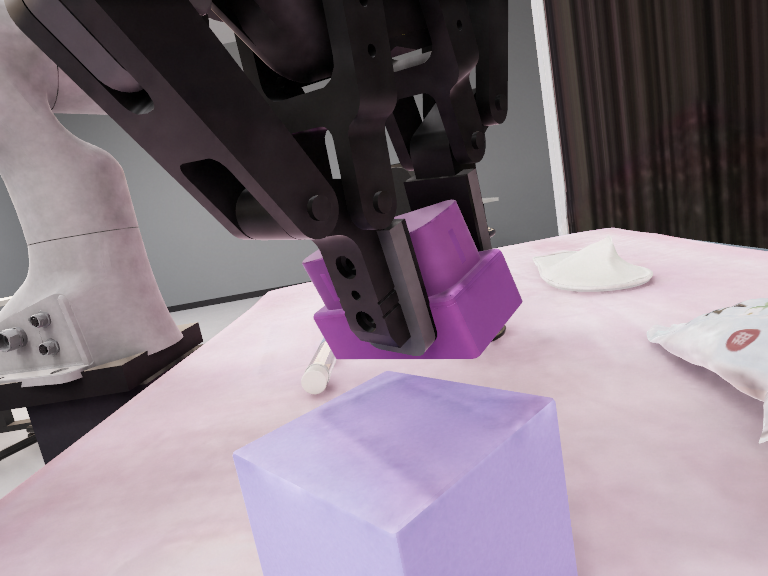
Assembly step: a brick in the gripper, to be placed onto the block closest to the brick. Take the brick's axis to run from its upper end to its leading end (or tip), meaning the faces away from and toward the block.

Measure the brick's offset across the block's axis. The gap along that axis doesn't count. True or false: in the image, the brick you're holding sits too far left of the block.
False
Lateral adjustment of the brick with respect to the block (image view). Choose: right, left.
Left
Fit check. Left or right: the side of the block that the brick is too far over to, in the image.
Right
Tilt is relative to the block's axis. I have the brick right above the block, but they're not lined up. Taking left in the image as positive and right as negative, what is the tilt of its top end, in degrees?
15.7°
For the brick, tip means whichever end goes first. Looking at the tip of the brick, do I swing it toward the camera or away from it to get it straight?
Toward
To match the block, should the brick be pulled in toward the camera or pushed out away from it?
Pulled in
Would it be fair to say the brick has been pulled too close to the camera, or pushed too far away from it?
pushed
